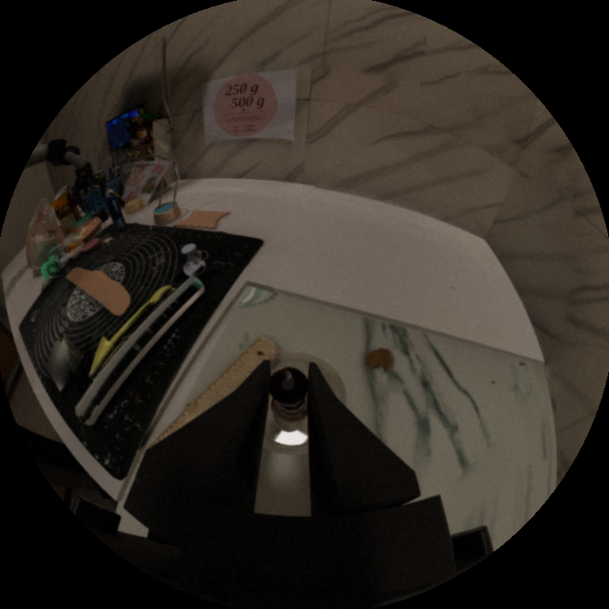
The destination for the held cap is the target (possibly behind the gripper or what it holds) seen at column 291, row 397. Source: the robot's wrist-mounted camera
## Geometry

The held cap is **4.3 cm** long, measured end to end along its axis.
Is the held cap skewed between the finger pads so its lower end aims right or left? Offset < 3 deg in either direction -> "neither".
neither

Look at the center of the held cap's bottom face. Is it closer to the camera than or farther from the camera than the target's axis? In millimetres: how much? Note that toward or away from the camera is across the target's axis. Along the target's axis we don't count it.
4.0 mm farther

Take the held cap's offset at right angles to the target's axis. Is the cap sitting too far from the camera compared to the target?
Yes

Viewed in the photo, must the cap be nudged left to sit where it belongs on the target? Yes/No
No

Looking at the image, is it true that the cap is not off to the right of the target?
Yes

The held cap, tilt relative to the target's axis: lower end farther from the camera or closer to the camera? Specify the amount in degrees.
11 deg farther

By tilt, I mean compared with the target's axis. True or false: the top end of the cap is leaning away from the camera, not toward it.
False
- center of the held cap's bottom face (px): (288, 388)
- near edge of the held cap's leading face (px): (288, 406)
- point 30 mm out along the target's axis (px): (293, 379)
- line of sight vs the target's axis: 16 deg
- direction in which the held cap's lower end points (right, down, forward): [-0.05, 0.50, 0.87]
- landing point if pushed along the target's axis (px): (288, 391)
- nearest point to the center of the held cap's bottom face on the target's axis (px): (291, 395)
